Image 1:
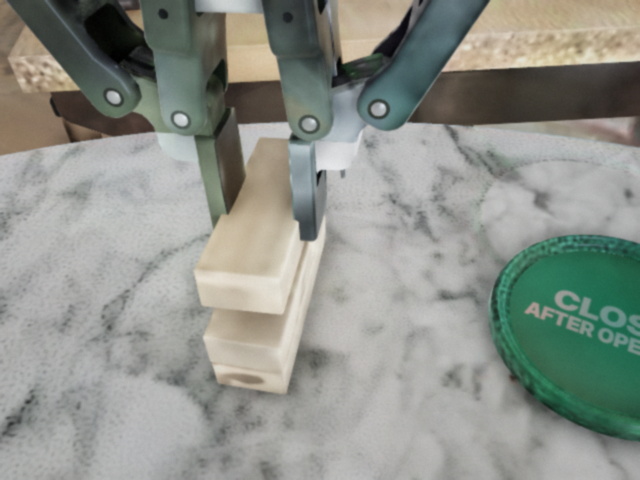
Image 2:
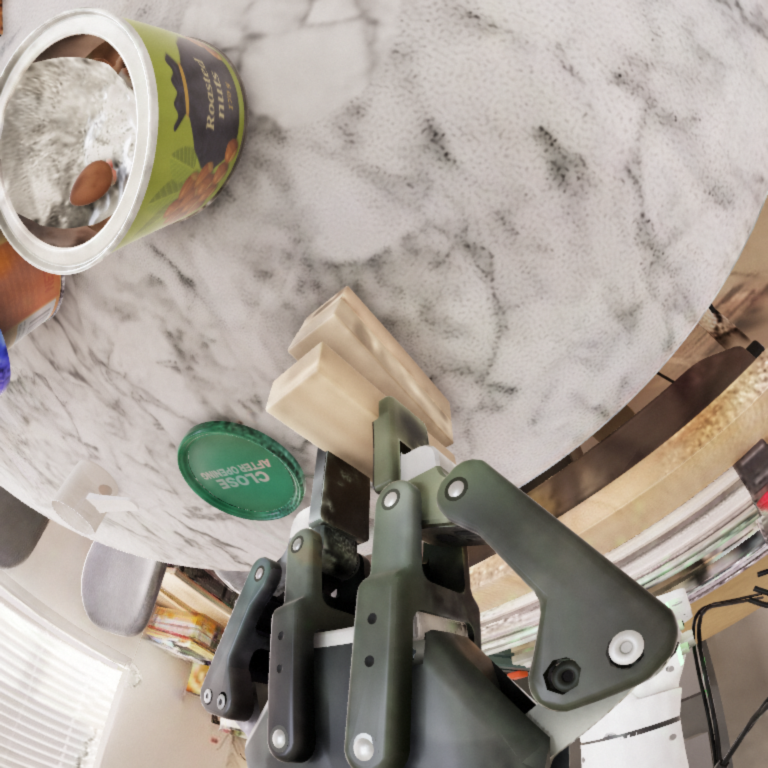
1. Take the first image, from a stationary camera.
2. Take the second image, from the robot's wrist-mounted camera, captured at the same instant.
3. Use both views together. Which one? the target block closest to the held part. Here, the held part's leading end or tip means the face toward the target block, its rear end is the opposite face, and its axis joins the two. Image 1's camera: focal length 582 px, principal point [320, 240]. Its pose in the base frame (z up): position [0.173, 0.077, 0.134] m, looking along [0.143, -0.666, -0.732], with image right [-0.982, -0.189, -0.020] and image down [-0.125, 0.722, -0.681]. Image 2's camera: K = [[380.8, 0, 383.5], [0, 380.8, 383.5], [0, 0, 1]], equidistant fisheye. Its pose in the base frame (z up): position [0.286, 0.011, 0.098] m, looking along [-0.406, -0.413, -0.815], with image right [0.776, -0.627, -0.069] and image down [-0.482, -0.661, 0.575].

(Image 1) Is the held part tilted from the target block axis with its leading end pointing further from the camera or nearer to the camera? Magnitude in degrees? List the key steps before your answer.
If it were straight, the held part would be seen about 44° from end-on
It's seen about 52° from end-on
Its rear end leans 52 - 44 = 8° further from the camera, so its leading end points nearer to the camera
Answer: Nearer, 8°

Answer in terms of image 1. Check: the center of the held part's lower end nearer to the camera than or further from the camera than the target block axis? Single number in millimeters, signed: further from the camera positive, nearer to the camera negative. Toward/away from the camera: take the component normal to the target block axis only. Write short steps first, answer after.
Image 1: leading end at [271, 231], target block at [270, 254]
Image 2: leading end at [372, 422], target block at [375, 401]
Let g be the gap along the axis, d the offset away from image 1's camera, and s the offset to the right in image 1
s ≈ 1.5 mm
In image 1 it looks 7.8 mm out along the axis: 0.67 g + 0.74 d = 7.8
In image 2 it looks -0.1 mm across the axis (right is positive): 0.91 d - 0.42 s = -0.1
Solving: g = 11.0 mm, d = 0.6 mm
Answer: 0.6

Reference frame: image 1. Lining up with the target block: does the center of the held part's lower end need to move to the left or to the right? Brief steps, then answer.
Leading end at [271, 231], target block at [270, 254]
Gap along the axis ≈ 11.0 mm
Pushed straight on, it lands at [274, 252]
Its miss has a component of 4.2 px to the right
Scale that way ≈ 2.83 px/mm
Offset = 4.2 / 2.83 = 1.5 mm
Answer: Left

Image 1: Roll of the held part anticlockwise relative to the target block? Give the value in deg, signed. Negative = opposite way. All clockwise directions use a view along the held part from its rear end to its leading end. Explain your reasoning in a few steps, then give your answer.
Across its leading end, its midline runs from [236, 228] to [307, 234]
Matched to the target block, that would run from [236, 227] to [307, 234]
So it's rolled about 1° anticlockwise
Answer: 1
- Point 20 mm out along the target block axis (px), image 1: [264, 214]
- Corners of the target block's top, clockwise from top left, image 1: [262, 180], [325, 187], [280, 351], [200, 338]
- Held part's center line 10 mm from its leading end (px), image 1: [269, 207]
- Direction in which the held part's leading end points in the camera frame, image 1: [0.03, 0.77, 0.64]
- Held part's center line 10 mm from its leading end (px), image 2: [372, 442]
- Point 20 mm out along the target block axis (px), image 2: [370, 435]
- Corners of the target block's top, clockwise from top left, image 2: [284, 351], [334, 311], [455, 444], [407, 467]
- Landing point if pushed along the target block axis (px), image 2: [375, 404]

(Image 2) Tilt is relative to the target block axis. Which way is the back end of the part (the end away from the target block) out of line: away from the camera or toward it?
Away from the camera

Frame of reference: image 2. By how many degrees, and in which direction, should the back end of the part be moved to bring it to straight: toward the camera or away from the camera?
4°, toward the camera
